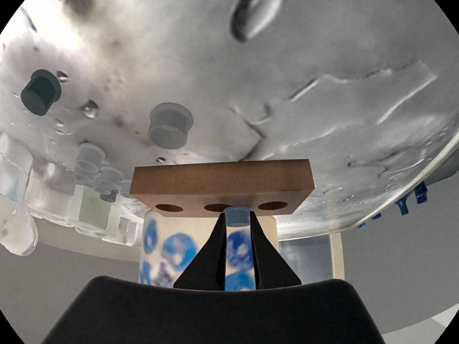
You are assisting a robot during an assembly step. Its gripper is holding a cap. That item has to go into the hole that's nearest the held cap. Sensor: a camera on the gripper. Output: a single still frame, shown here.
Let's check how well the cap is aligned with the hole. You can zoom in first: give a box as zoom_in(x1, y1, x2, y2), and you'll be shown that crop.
zoom_in(200, 160, 310, 270)
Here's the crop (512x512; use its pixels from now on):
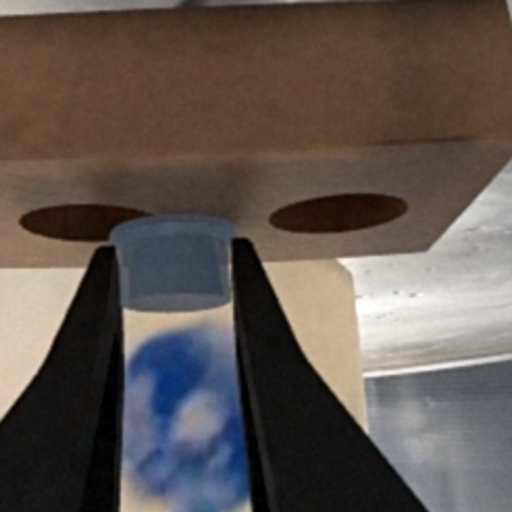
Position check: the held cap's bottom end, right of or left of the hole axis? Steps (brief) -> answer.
Leading end at (173, 232), hole at (89, 224)
Gap along the axis ≈ 0.9 mm
Pushed straight in, it lands at (173, 227)
Its miss has a component of 83.7 px right
Scale that way ≈ 5.66 px/mm
Offset = 83.7 / 5.66 = 14.8 mm
So: Right
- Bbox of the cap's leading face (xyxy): [109, 213, 237, 247]
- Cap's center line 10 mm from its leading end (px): (175, 286)
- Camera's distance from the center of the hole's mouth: 15.1 cm
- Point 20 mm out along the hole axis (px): (88, 336)
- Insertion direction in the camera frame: [0.00, -0.89, 0.46]
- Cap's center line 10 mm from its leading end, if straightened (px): (174, 286)
